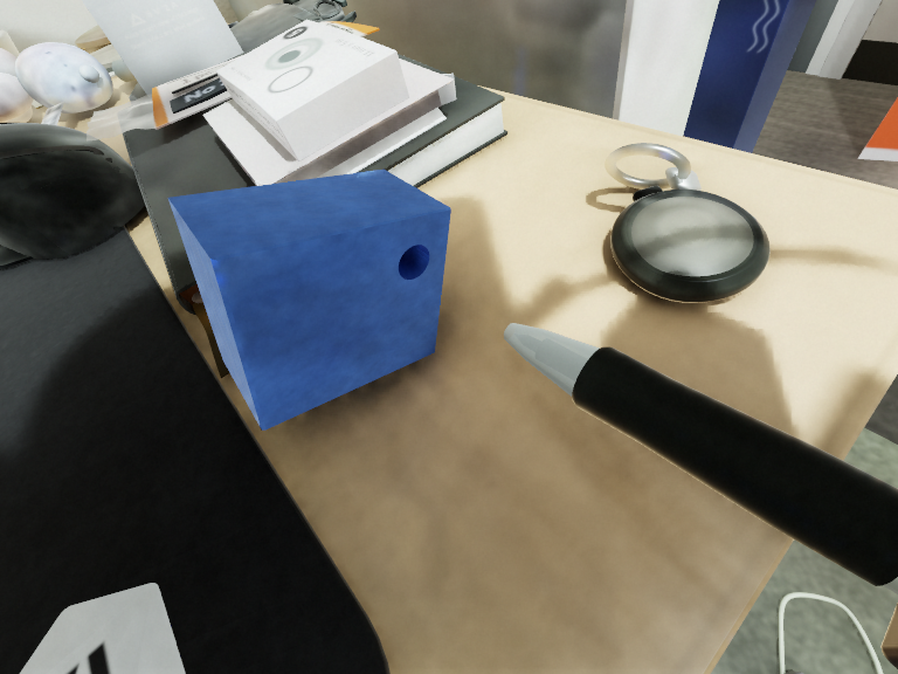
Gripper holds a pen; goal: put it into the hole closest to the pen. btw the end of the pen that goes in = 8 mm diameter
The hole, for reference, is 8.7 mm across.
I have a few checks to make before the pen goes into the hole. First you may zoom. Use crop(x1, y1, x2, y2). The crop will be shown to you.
crop(330, 150, 660, 480)
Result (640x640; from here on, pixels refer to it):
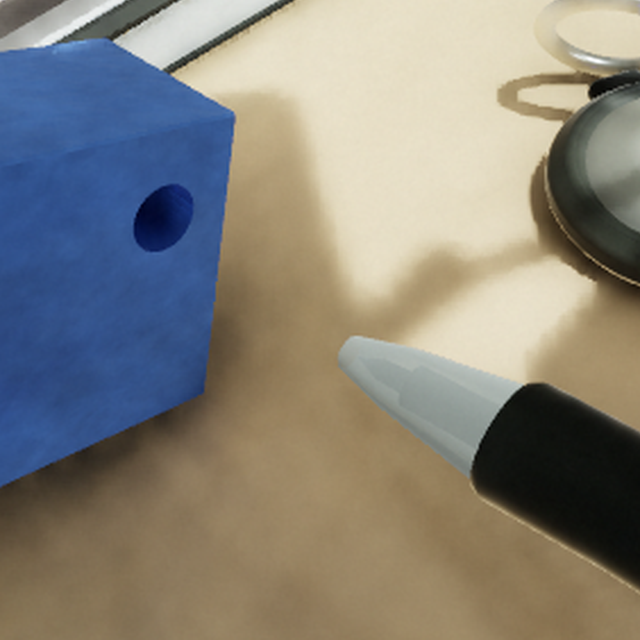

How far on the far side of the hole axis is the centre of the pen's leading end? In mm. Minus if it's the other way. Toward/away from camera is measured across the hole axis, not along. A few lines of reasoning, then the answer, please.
Leading end at (349, 352), hole at (164, 219)
Gap along the axis ≈ 29.2 mm
Pushed straight in, it lands at (173, 220)
Its miss has a component of 8.8 px away from the camera
Scale that way ≈ 5.92 px/mm
Offset = 8.8 / 5.92 = 1.5 mm
So: 1.5

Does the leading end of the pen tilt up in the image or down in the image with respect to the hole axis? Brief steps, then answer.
Leading end at (349, 352)
20 mm back along its center line: (536, 453)
If it were straight, that would be at (519, 479)
The difference has a component of 31.0 px up in the image
At about 12.04 px/mm, that's 31.0 / 12.04 = 2.6 mm
Its tail end leans asin(2.6 / 20) = 7° that way, so its leading end points down in the image
So: Down

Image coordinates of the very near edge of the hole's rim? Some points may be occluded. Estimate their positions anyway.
(142, 202)

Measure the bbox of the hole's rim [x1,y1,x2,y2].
[133, 184, 193, 252]

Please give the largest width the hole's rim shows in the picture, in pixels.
75 px

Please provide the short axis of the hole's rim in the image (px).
52 px

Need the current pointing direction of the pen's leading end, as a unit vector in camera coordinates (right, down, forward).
[-0.69, -0.43, 0.58]

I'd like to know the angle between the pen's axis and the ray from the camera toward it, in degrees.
62°
